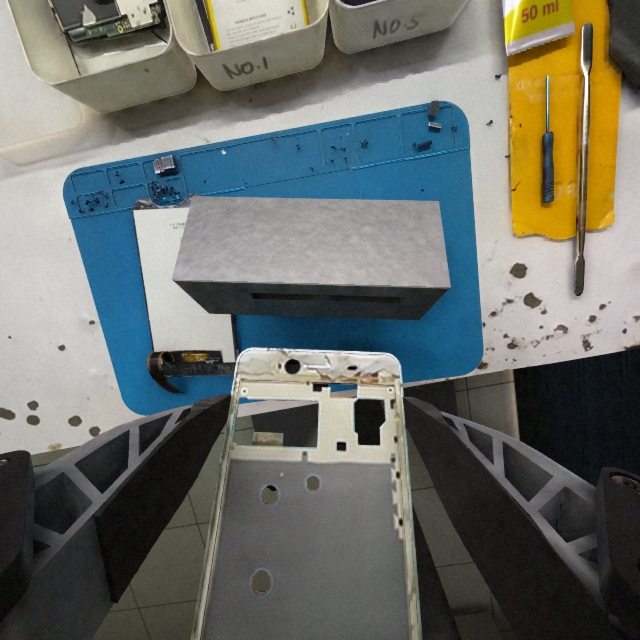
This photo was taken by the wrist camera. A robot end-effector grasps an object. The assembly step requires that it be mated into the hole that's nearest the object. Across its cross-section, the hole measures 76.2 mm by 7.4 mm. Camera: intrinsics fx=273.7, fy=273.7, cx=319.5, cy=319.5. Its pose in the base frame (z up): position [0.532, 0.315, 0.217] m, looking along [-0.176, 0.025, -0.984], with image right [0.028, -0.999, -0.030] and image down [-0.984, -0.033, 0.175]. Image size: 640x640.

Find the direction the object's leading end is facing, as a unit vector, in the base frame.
[0.83, 0.00, -0.55]
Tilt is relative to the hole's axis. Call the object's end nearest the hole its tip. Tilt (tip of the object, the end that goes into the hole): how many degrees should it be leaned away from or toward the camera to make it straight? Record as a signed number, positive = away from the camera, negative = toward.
-4°
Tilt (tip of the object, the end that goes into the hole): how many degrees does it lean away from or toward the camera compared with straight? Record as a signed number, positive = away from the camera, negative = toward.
4°
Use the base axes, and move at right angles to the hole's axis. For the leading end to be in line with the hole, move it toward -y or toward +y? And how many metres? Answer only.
-y, 0.0023 m
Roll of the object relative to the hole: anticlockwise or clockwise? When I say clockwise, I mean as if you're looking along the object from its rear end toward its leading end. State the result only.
Clockwise
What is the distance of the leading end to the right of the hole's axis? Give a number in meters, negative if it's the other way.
-0.0023
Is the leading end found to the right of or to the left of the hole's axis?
Left
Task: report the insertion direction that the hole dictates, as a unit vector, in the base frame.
[0.87, 0.00, -0.50]
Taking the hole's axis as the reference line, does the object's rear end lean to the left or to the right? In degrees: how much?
0°
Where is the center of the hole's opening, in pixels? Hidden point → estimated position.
[326, 298]
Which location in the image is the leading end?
[319, 351]
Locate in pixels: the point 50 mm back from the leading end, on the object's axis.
[314, 472]
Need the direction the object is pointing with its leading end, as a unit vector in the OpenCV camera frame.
[0.04, -0.92, 0.40]
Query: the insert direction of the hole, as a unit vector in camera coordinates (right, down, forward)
[0.04, -0.94, 0.34]
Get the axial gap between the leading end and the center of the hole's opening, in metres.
0.0273 m
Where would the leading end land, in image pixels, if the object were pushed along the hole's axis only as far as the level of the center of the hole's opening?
[321, 298]
